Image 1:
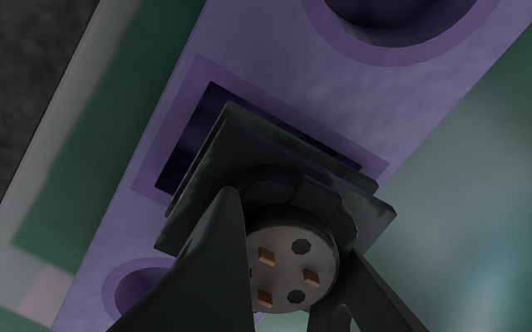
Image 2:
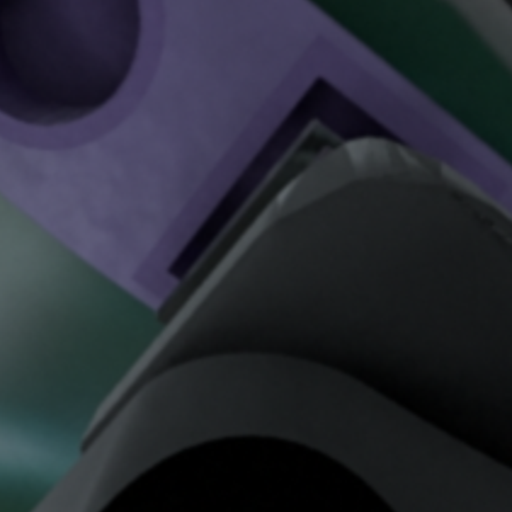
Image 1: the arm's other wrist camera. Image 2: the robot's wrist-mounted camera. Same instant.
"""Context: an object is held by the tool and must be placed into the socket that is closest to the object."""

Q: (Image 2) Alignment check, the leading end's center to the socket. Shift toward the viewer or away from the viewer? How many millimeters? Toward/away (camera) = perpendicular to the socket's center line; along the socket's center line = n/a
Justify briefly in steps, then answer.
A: Image 2: leading end at (311, 273), socket at (320, 236)
Image 1: leading end at (270, 195), socket at (255, 176)
Let g be the gap along the axis, d the offset away from image 2's camera, and s the offset to the right in image 2
s ≈ -3.0 mm
In image 2 it looks 7.1 mm out along the axis: 0.37 g + 0.93 d + 0.03 s = 7.1
In image 1 it looks 5.2 mm out along the axis: 0.54 g - 0.32 d - 0.78 s = 5.2
Solving: g = 8.0 mm, d = 4.6 mm
=> toward, 4.6 mm
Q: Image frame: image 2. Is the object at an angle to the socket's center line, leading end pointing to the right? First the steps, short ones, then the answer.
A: Leading end at (311, 273)
10 mm back along its center line: (318, 300)
If it were straight, that would be at (314, 295)
The difference has a component of 3.2 px to the right
At about 5.31 px/mm, that's 3.2 / 5.31 = 0.6 mm
Its back end leans asin(0.6 / 10) = 3° that way, so its leading end points to the left
=> no
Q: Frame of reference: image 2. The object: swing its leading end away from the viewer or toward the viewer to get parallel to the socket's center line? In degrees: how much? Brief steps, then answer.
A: If it were straight, the object would be seen about 25° from end-on
It's seen about 32° from end-on
Its back end leans 32 - 25 = 7° away from the viewer, so its leading end points toward the viewer
=> away, 7°
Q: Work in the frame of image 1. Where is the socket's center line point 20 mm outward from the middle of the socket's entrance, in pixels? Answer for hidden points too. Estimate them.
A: (250, 214)
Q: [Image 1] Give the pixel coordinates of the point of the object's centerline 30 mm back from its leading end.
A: (278, 256)
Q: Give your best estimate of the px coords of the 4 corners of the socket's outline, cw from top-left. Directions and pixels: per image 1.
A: (210, 80), (363, 166), (290, 251), (153, 186)
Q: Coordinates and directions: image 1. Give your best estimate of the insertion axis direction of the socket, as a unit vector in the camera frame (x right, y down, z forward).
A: [0.04, -0.51, 0.86]
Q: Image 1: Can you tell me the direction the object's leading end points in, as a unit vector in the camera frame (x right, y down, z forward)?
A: [-0.05, -0.43, 0.90]
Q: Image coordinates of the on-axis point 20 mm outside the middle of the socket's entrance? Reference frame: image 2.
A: (327, 276)
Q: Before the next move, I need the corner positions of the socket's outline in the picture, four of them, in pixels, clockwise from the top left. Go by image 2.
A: (319, 74), (474, 196), (322, 371), (166, 271)
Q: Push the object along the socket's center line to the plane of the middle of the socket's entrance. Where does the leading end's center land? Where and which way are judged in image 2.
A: (309, 258)
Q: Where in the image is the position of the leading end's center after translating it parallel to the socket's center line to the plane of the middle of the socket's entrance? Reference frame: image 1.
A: (271, 181)
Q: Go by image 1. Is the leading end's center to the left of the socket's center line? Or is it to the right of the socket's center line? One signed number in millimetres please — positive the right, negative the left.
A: 5.3
